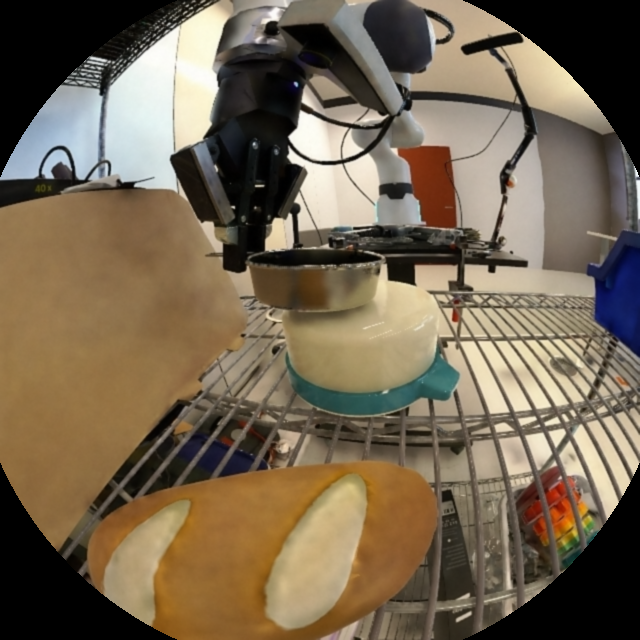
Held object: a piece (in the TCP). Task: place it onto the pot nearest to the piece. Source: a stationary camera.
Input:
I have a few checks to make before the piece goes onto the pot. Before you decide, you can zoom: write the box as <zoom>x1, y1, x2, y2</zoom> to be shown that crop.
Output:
<zoom>160, 180, 540, 560</zoom>
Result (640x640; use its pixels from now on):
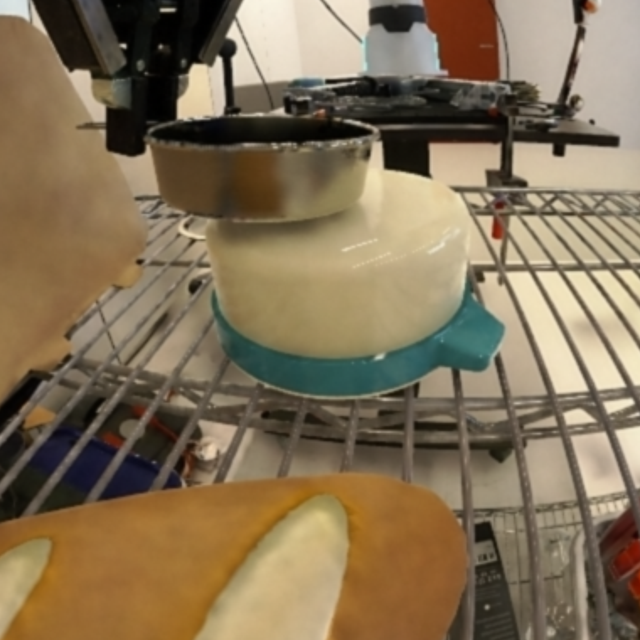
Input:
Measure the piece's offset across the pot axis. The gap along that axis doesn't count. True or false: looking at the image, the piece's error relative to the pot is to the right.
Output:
False
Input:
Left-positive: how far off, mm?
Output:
32 mm
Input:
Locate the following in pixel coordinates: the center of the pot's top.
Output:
[336, 197]
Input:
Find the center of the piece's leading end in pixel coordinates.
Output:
[261, 188]
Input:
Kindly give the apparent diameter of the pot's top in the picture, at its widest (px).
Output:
247 px
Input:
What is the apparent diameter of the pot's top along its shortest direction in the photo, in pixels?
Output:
83 px
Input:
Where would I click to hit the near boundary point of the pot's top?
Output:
[355, 249]
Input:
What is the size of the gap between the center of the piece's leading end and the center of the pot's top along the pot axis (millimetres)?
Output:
7 mm
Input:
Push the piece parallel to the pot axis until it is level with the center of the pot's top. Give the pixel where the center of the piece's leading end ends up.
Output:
[263, 205]
